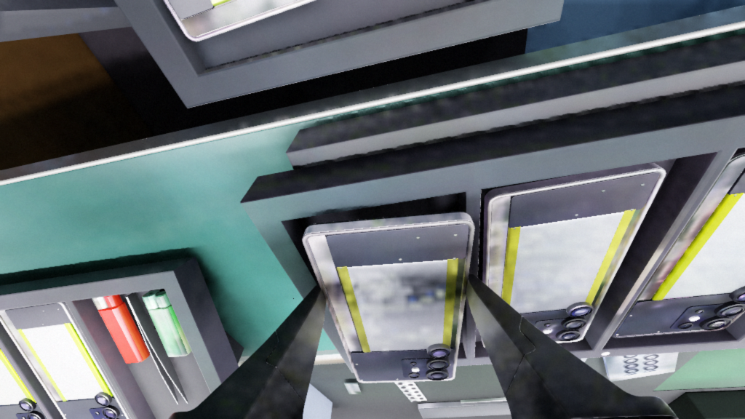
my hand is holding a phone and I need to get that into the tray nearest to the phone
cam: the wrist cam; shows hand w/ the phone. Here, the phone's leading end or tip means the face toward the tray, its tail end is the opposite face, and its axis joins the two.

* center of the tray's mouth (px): (397, 307)
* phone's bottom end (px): (397, 318)
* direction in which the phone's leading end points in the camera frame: [0.02, -0.60, 0.80]
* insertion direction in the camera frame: [0.02, -0.62, 0.78]
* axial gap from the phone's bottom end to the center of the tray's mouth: 10 mm
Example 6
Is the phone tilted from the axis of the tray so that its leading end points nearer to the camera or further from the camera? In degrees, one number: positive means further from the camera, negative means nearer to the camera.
1.4
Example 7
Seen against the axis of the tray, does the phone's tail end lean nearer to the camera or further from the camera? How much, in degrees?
nearer, 1.4°
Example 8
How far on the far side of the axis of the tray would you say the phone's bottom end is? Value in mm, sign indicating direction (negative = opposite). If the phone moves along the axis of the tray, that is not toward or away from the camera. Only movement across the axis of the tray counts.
-4
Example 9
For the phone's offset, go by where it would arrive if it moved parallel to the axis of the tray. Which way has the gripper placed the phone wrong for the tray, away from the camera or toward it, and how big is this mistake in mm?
Toward the camera, 4 mm.
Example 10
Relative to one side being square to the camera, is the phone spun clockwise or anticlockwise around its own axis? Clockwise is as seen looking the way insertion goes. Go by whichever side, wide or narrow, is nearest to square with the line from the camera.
anticlockwise
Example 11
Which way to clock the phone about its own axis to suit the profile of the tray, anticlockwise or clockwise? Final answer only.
anticlockwise
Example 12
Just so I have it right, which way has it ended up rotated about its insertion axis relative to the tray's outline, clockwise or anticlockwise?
Clockwise
